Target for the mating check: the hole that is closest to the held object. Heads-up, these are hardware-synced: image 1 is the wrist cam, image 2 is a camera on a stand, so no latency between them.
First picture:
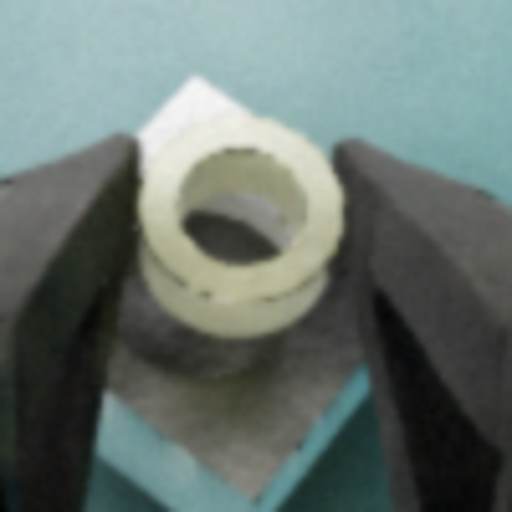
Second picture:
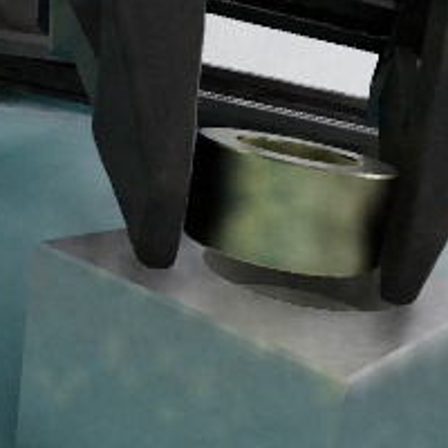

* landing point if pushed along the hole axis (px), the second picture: x=274, y=273
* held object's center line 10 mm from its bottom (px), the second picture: x=296, y=166
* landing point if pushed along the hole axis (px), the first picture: x=234, y=259
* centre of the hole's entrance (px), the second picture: x=305, y=271
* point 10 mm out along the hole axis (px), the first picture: x=204, y=245
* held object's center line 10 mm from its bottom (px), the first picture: x=241, y=212
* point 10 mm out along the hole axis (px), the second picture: x=321, y=198

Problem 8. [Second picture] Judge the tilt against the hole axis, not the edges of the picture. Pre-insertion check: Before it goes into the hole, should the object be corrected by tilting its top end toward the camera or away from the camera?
Its top end should be tilted 2° toward the camera.

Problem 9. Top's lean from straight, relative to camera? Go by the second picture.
2° away from the camera.

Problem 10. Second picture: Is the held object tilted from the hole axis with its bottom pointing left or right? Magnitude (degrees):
0 deg
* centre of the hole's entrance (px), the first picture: x=200, y=279

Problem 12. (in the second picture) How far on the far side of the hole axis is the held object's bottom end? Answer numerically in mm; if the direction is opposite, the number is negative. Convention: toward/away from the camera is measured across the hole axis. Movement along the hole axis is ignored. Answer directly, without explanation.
-3.6
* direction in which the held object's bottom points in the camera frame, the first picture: [-0.04, 0.54, 0.84]
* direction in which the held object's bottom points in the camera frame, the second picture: [-0.20, 0.93, 0.30]
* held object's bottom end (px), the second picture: x=280, y=244

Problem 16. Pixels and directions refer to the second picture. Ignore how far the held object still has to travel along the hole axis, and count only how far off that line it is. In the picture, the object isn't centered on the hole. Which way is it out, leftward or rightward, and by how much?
Leftward, 3.9 mm

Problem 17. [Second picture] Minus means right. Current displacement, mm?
3.9 mm
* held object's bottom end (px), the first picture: x=236, y=246
